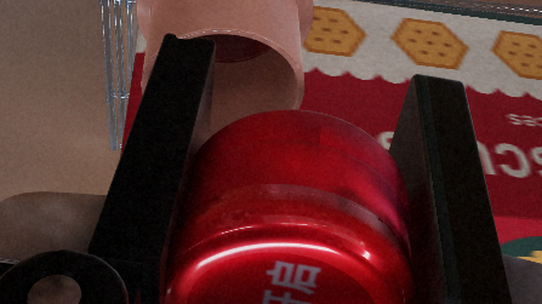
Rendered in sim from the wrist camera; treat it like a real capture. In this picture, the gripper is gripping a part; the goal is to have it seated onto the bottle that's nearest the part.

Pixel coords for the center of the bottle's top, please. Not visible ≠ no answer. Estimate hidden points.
(223,92)
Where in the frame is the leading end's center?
(294,198)
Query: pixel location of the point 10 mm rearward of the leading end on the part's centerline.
(288,255)
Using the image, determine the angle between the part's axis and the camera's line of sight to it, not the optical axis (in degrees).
41°
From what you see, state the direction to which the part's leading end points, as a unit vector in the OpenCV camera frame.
[0.11, -0.58, 0.81]
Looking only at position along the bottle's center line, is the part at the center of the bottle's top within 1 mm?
no
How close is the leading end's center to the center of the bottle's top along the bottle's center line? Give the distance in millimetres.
19 mm
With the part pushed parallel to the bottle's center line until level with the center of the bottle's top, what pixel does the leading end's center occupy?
(287,94)
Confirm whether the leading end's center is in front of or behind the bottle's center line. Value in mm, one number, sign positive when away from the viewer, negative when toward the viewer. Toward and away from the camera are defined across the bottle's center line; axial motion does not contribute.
1
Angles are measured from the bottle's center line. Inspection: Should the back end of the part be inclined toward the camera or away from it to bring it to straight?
The back end should be inclined 13° away from the camera.
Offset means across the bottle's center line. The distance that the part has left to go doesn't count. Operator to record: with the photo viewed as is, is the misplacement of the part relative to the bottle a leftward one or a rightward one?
Rightward
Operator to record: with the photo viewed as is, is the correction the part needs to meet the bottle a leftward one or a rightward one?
Leftward
